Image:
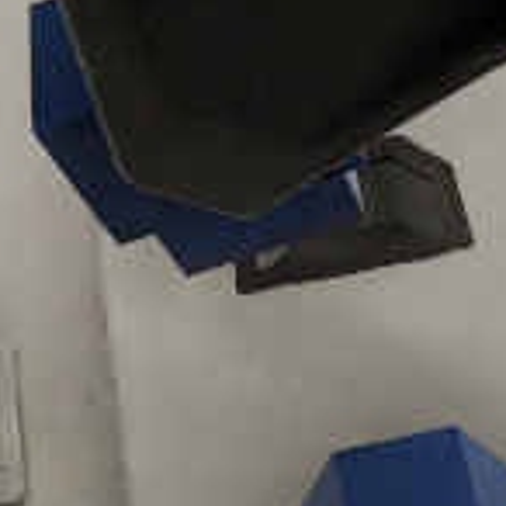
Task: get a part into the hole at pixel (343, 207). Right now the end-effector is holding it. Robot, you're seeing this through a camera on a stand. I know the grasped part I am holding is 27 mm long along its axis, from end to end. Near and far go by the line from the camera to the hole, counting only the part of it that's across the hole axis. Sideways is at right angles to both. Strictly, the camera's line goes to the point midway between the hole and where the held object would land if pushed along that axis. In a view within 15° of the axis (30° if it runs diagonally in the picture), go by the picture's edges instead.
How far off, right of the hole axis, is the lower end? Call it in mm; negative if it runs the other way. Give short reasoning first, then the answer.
Lower end at (268,210), hole at (343,207)
Gap along the axis ≈ 12.9 mm
Pushed straight in, it lands at (286,286)
Its miss has a component of 71.2 px left
Scale that way ≈ 10.31 px/mm
Offset = 71.2 / 10.31 = 6.9 mm
=> -6.9
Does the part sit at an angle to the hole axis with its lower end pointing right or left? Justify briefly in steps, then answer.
Lower end at (268,210)
10 mm back along its center line: (232,148)
If it were straight, that would be at (252,141)
The difference has a component of 21.1 px left
At about 12.26 px/mm, that's 21.1 / 12.26 = 1.7 mm
Its rear end leans asin(1.7 / 10) = 10° that way, so its lower end points right
=> Right
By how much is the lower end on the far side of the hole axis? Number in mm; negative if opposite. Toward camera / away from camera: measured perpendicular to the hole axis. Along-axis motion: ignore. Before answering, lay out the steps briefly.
Lower end at (268,210), hole at (343,207)
Gap along the axis ≈ 12.9 mm
Pushed straight in, it lands at (286,286)
Its miss has a component of 65.2 px closer to the camera
Scale that way ≈ 8.97 px/mm
Offset = 65.2 / 8.97 = 7.3 mm
=> -7.3
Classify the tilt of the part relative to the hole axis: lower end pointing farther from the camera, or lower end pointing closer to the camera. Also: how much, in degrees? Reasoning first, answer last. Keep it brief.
Lower end at (268,210)
10 mm back along its center line: (232,148)
If it were straight, that would be at (252,141)
The difference has a component of 0.8 px closer to the camera
At about 10.14 px/mm, that's 0.8 / 10.14 = 0.1 mm
Its rear end leans asin(0.1 / 10) = 1° that way, so its lower end points farther from the camera
=> Farther, 1 deg
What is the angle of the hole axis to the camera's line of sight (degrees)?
33 deg
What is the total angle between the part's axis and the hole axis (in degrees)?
10 deg
